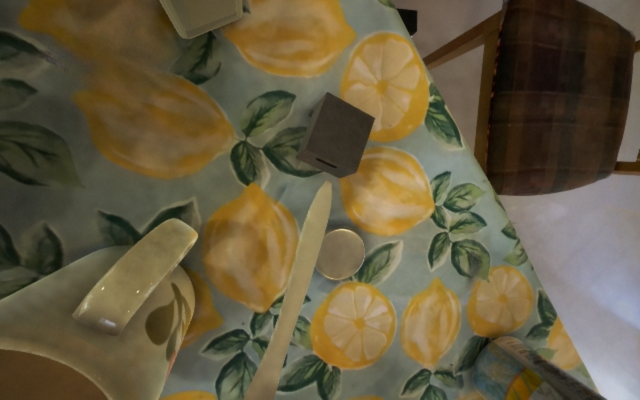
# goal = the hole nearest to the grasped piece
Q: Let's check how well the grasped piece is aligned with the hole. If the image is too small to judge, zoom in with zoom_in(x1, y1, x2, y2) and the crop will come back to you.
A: zoom_in(270, 120, 400, 250)
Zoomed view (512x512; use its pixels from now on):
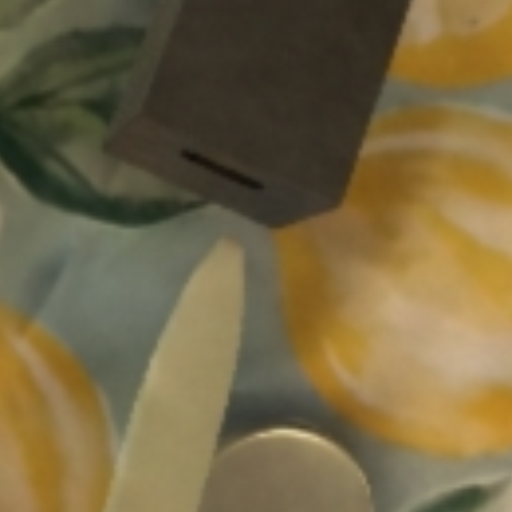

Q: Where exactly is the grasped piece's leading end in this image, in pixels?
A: (231, 237)

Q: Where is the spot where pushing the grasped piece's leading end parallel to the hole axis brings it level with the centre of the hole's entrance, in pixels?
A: (249, 188)

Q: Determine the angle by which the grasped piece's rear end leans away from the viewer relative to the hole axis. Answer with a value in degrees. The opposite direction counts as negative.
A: -9.0

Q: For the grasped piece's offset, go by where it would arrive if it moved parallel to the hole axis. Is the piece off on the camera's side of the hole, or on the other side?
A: the other side

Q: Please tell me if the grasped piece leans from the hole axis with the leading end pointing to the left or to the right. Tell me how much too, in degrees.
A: Left, 2.8 degrees

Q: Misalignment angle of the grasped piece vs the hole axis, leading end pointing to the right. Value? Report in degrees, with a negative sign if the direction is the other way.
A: -2.8

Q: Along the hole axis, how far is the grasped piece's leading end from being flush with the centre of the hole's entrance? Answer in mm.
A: 7.7 mm

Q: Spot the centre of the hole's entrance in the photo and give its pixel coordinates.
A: (222, 170)

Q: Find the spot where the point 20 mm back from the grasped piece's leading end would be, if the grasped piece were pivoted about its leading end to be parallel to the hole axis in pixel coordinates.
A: (184, 366)

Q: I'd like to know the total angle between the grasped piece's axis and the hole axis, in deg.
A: 9.5 degrees
